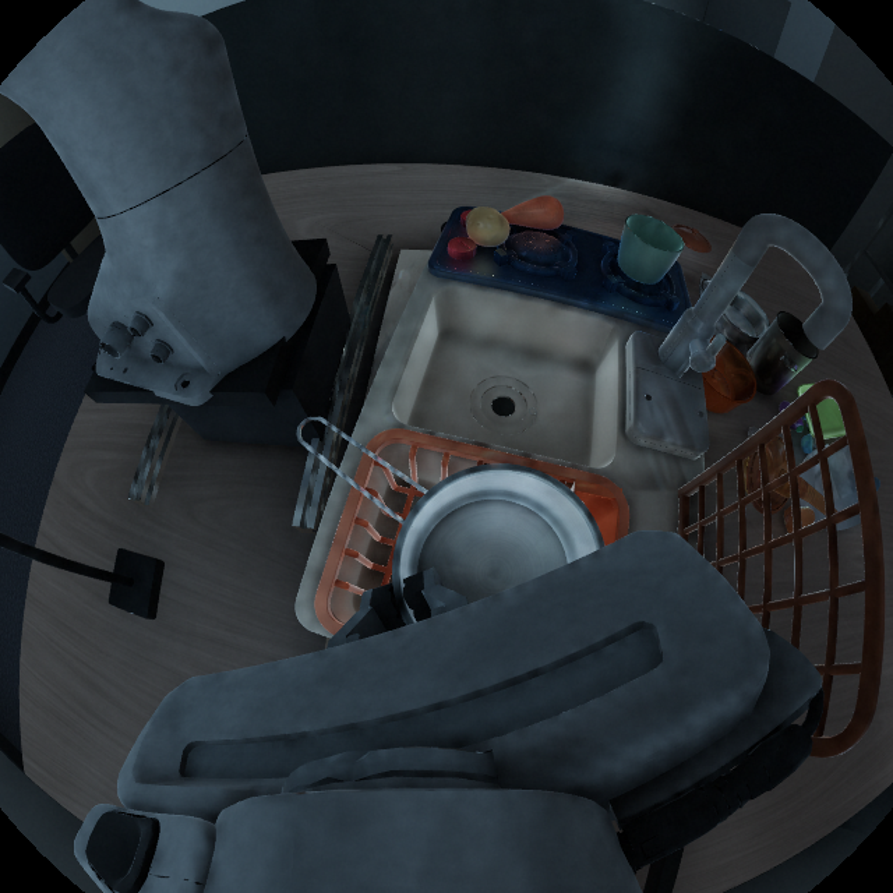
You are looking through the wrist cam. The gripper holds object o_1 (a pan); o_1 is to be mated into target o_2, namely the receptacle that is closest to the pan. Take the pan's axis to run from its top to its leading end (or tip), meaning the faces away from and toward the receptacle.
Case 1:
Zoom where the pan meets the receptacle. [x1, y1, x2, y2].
[240, 400, 720, 880]
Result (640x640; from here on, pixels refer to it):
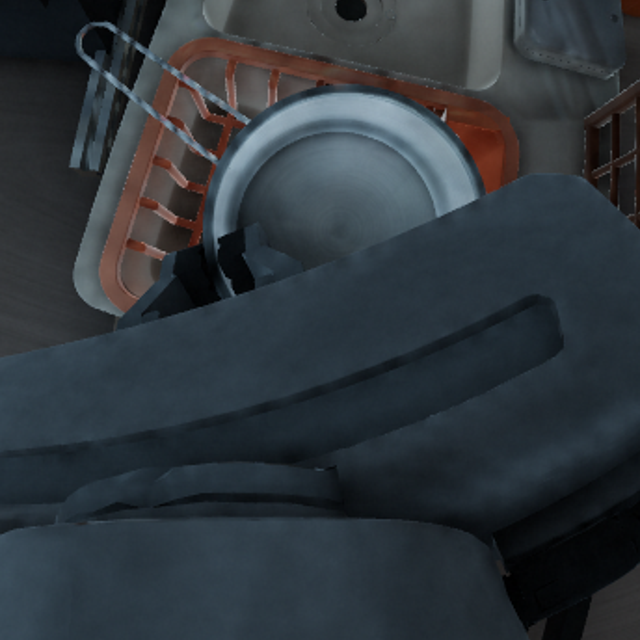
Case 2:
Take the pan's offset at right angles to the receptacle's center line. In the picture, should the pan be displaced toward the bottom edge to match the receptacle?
No
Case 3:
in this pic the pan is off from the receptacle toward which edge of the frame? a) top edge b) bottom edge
b
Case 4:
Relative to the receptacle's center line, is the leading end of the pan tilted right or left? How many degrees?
Left, 2 degrees
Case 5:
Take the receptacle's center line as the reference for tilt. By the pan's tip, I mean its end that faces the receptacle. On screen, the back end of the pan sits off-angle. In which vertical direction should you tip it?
Up
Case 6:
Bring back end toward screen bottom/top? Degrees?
Toward screen top, 3°
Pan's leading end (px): (339, 230)
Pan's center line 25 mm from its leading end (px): (351, 225)
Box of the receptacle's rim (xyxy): [108, 43, 509, 372]
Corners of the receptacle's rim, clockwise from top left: (187, 43), (509, 117), (473, 372), (108, 290)
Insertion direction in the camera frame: [-0.01, 0.43, 0.90]
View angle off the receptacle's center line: 11 degrees
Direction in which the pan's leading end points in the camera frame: [-0.04, 0.37, 0.93]
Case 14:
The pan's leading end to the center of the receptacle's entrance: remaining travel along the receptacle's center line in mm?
Can't tell exactly when looking along the axis: probably 1 to 24 mm. A look from the side would help.
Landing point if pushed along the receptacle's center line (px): (337, 232)
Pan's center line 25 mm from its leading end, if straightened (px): (349, 221)
